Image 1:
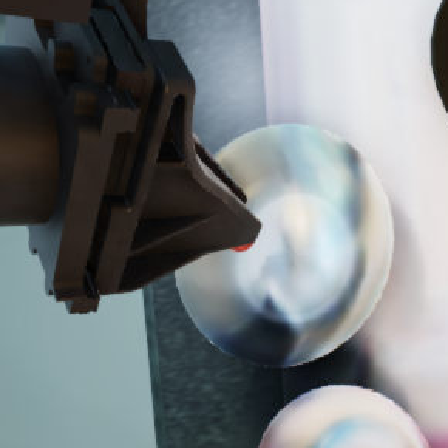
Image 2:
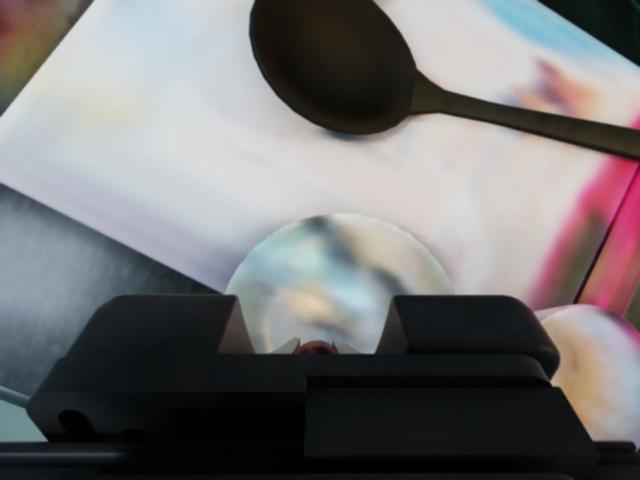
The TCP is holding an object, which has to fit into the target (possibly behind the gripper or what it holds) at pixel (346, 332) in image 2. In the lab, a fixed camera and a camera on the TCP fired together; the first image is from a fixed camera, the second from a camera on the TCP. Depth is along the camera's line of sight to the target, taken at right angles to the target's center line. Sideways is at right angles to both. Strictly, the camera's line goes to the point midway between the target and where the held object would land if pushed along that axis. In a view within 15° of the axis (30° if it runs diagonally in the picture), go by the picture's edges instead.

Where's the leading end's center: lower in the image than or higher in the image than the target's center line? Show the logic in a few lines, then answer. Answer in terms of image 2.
Leading end at (315, 362), target at (346, 332)
Gap along the axis ≈ 3.1 mm
Pushed straight in, it lands at (314, 360)
Its miss has a component of 26.3 px toward the bottom of the picture
Scale that way ≈ 2.19 px/mm
Offset = 26.3 / 2.19 = 12.0 mm
Answer: lower
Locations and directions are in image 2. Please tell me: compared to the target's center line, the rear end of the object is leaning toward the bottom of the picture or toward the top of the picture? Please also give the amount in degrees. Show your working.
Leading end at (315, 362)
10 mm back along its center line: (318, 370)
If it were straight, that would be at (318, 368)
The difference has a component of 2.0 px toward the bottom of the picture
At about 2.4 px/mm, that's 2.0 / 2.4 = 0.8 mm
Its rear end leans asin(0.8 / 10) = 5° that way, so its leading end points toward the top of the picture
Answer: down, 5°
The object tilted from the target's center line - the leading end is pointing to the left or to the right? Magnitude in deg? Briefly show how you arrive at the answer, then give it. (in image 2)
Leading end at (315, 362)
10 mm back along its center line: (318, 370)
If it were straight, that would be at (318, 368)
The difference has a component of 0.4 px to the left
At about 2.34 px/mm, that's 0.4 / 2.34 = 0.2 mm
Its rear end leans asin(0.2 / 10) = 1° that way, so its leading end points to the right
Answer: right, 1°
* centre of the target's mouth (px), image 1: (278, 243)
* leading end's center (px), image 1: (240, 231)
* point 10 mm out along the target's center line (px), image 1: (269, 237)
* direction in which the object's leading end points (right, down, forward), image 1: [0.37, 0.06, 0.93]
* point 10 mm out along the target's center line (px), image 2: (351, 337)
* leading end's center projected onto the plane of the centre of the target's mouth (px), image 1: (243, 232)
